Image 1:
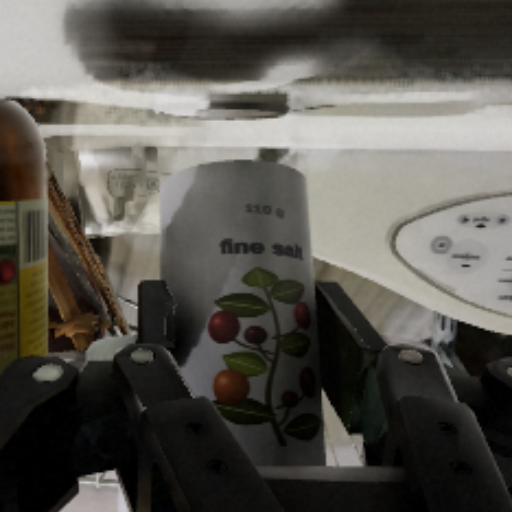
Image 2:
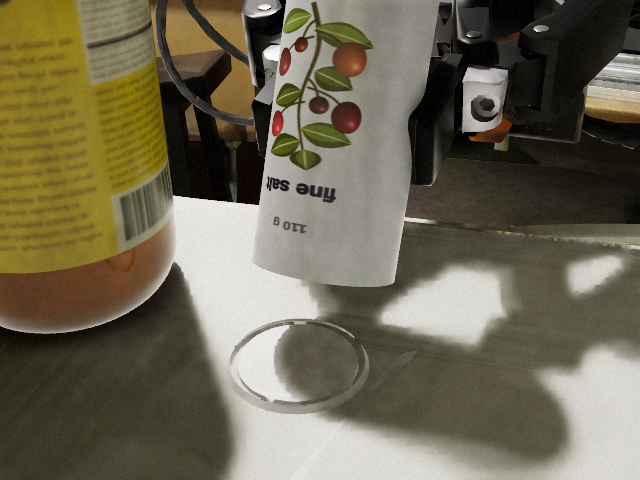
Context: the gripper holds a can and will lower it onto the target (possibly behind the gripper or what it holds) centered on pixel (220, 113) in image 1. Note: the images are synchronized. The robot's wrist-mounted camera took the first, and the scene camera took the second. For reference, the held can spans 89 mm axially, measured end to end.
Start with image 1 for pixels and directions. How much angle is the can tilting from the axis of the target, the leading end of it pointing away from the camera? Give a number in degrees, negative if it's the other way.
23

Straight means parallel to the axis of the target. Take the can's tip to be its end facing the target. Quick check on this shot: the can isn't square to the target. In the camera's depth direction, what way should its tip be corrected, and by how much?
Toward the camera, 23°
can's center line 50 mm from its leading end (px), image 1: (239, 370)

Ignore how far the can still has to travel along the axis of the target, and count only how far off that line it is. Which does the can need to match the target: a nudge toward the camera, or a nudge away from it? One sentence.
It needs a nudge away from the camera.

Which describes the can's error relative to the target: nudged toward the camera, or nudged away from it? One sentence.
It's nudged toward the camera.

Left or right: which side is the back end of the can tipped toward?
Right

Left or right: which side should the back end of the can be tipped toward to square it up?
Left
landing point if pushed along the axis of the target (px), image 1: (235, 109)
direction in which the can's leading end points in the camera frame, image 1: [0.00, -0.97, 0.26]
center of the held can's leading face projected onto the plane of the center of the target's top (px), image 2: (323, 331)
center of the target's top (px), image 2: (297, 358)
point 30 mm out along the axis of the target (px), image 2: (294, 267)
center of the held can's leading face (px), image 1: (232, 189)
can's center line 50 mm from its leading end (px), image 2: (349, 90)
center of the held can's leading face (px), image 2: (323, 269)
